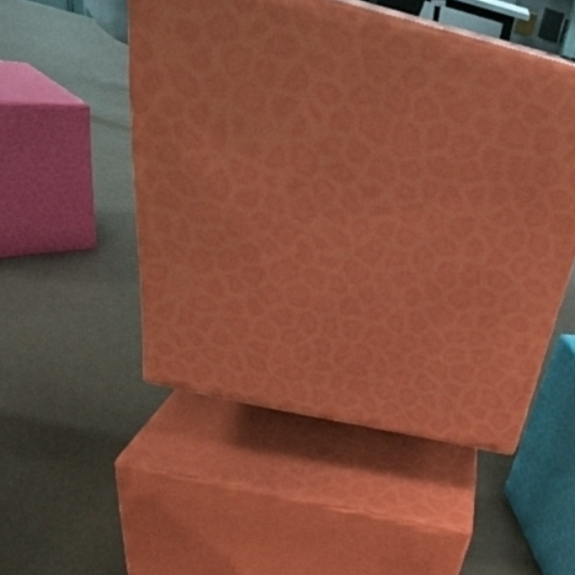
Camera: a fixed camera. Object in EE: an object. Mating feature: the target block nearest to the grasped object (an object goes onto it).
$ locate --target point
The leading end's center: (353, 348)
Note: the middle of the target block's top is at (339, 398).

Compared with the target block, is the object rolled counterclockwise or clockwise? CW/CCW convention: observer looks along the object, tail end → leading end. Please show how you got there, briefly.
Across its leading end, its midline runs from (195, 317) to (500, 378)
Matched to the target block, that would run from (199, 312) to (501, 383)
So it's rolled about 5° counterclockwise
Answer: Counterclockwise
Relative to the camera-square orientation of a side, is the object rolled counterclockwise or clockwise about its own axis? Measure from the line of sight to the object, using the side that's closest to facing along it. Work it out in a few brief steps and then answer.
Across its leading end, its midline runs from (195, 317) to (500, 378)
Square to the camera, that would run from (193, 319) to (500, 375)
So it's rolled about 2° clockwise
Answer: Clockwise
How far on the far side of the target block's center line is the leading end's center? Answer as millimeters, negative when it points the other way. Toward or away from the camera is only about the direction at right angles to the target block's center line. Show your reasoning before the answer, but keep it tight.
Leading end at (353, 348), target block at (339, 398)
Gap along the axis ≈ 9.3 mm
Pushed straight on, it lands at (347, 387)
Its miss has a component of 12.7 px to the far side
Scale that way ≈ 2.62 px/mm
Offset = 12.7 / 2.62 = 4.8 mm
Answer: +4.8
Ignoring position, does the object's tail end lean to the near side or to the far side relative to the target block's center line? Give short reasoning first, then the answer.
If it were straight, the object would be seen about 61° from end-on
It's seen about 64° from end-on
Its tail end leans 64 - 61 = 3° to the far side, so its leading end points to the near side
Answer: Far side
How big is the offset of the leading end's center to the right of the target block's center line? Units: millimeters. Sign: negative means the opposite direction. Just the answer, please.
+1.2
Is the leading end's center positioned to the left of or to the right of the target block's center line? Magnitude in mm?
Right, 1.2 mm
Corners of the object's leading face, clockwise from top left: (234, 267), (491, 322), (514, 458), (137, 389)
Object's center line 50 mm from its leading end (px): (397, 72)
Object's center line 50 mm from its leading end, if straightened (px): (397, 74)
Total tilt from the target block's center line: 3 deg
